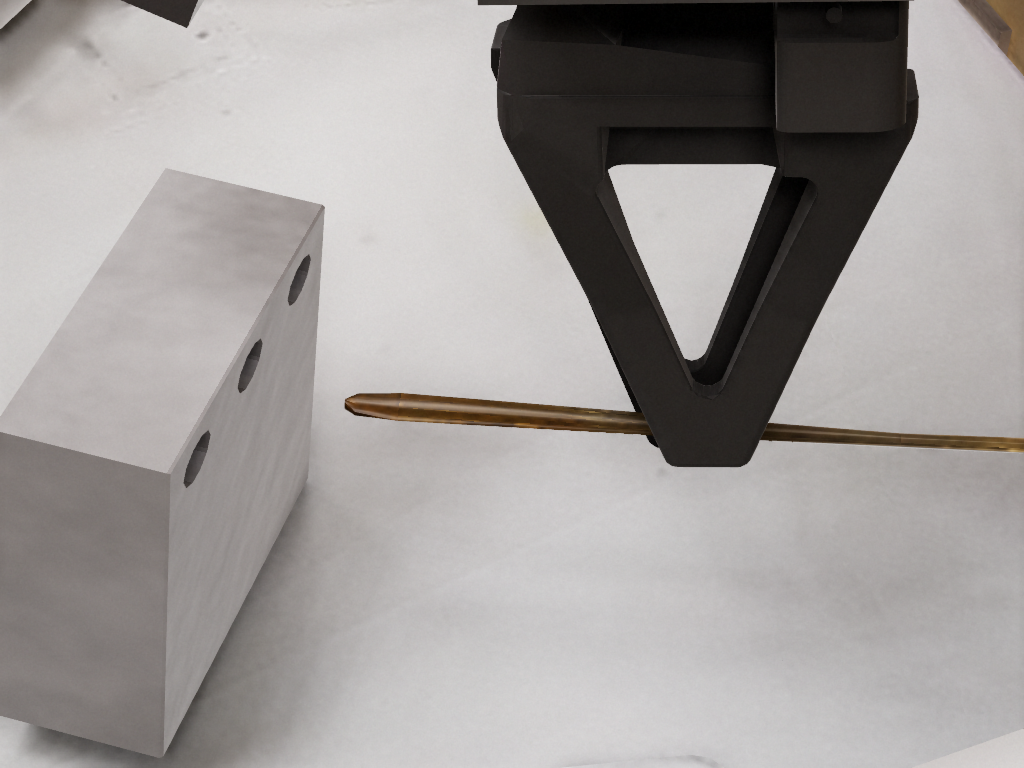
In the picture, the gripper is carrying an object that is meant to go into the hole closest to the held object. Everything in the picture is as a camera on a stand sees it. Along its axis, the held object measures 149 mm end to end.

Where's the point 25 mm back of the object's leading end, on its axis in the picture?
x=485, y=412
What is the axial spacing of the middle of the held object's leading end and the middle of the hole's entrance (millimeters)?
16
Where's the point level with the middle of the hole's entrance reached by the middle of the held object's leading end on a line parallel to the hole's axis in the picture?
x=256, y=382
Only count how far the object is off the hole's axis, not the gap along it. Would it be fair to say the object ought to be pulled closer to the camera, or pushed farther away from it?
pulled
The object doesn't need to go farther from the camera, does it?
No, it doesn't.
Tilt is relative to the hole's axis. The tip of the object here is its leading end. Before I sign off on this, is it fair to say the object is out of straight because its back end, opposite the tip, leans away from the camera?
Yes
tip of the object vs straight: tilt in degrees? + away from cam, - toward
-6°
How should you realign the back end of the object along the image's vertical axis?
Tilt it down
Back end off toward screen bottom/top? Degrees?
Toward screen top, 10°
